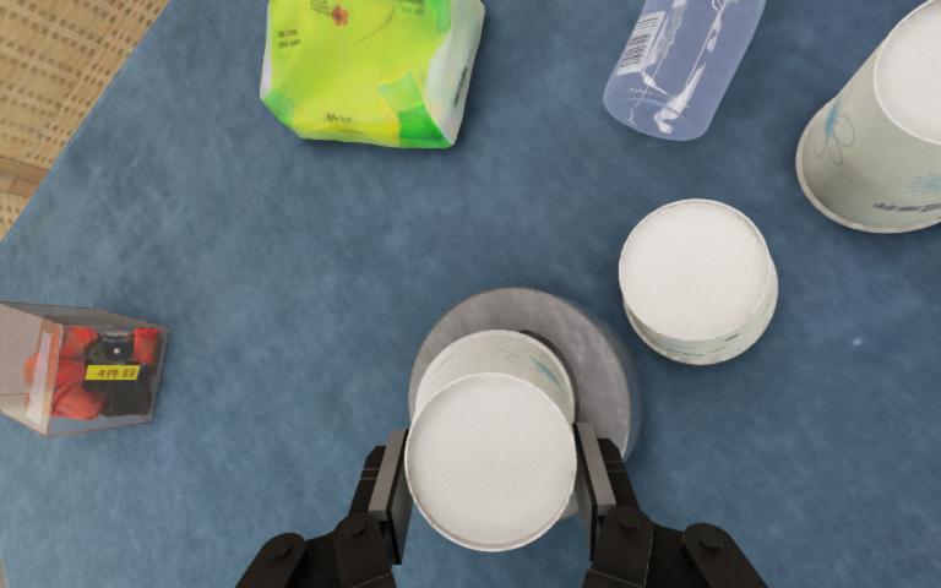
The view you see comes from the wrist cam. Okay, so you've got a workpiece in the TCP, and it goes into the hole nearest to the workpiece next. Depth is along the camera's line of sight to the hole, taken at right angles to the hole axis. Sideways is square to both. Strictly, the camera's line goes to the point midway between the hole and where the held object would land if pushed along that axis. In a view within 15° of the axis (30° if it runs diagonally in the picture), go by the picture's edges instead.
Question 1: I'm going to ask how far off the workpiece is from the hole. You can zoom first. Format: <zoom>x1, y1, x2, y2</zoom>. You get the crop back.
<zoom>200, 188, 600, 588</zoom>
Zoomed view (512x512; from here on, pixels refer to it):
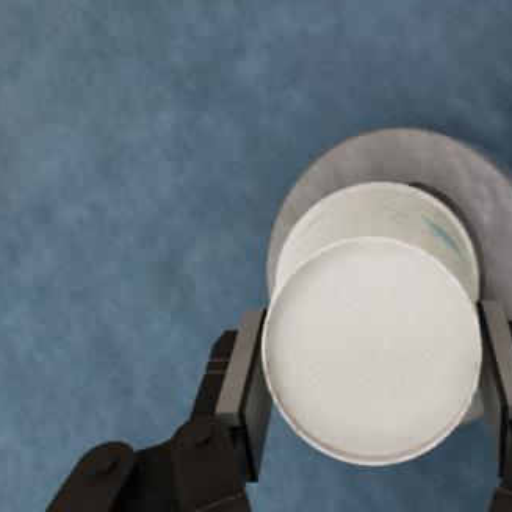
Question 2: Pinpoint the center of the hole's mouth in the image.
(393, 277)
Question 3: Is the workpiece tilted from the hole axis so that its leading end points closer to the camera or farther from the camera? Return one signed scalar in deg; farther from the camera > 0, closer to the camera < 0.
20
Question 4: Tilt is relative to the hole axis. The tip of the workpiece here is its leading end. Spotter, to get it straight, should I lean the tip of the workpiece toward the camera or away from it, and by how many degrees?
Toward the camera, 20°
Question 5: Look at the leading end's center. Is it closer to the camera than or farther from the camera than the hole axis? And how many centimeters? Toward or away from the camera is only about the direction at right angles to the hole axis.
Closer, 0.1 cm
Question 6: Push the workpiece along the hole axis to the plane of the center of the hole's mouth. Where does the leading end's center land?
(396, 280)
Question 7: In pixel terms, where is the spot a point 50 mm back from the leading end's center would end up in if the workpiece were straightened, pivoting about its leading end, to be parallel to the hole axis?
(315, 305)
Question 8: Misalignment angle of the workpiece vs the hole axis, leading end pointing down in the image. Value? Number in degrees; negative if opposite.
-9
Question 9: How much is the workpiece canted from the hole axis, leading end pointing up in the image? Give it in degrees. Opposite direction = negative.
9
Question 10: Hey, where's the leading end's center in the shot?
(379, 285)
